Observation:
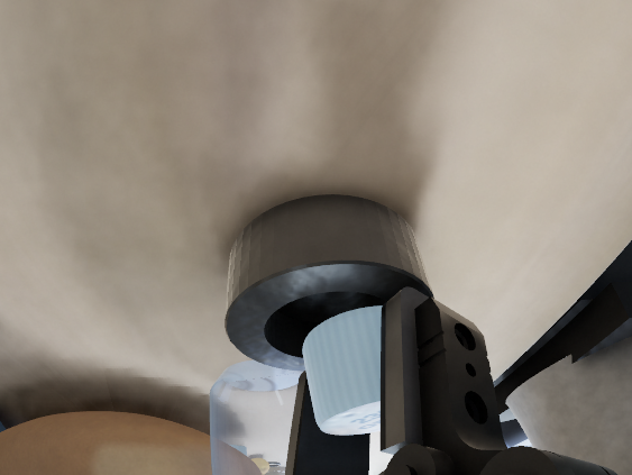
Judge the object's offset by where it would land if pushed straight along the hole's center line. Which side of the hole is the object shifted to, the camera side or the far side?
The far side, 1.7 mm.

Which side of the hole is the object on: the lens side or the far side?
the far side

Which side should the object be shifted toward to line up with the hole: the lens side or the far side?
the lens side

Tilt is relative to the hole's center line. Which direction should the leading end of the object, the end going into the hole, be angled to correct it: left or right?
right

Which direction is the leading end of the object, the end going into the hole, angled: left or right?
left

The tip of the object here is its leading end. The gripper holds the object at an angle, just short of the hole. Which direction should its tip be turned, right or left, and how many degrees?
Right, 2.6 degrees

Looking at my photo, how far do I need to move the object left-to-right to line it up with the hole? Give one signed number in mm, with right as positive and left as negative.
-8.4 mm
